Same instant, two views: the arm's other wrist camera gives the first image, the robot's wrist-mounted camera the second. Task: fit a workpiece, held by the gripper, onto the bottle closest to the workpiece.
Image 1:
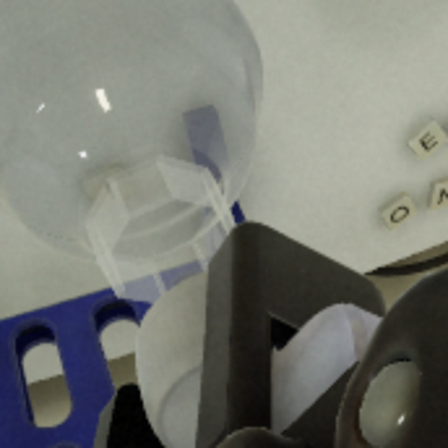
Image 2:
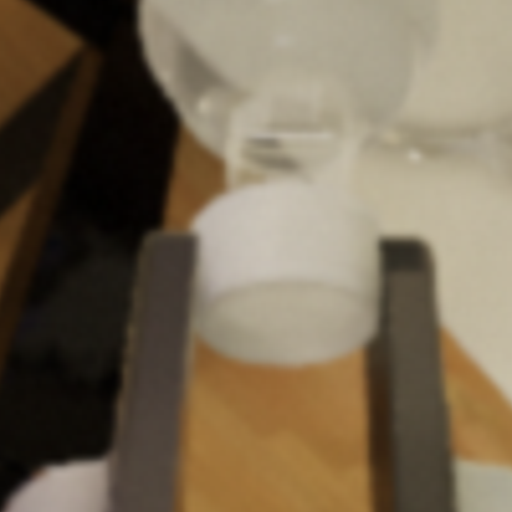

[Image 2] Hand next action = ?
Tilt the workpiece's tail end 13° towards the camera, pivoting on its leading end. Shift the workpiece 4 mm away from the camera. Then push it straight on.

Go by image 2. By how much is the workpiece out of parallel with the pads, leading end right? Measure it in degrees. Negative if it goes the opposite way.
0
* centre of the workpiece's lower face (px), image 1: (237, 343)
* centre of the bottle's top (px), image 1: (171, 251)
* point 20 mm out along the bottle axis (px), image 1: (214, 349)
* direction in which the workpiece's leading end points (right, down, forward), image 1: [-0.15, -0.44, 0.89]
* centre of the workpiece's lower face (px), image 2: (288, 236)
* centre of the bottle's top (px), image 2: (290, 169)
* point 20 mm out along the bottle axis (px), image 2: (289, 265)
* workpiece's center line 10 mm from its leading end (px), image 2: (288, 303)
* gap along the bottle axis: 19 mm
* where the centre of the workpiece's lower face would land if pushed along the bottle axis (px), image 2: (290, 148)
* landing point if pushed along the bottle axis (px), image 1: (195, 255)
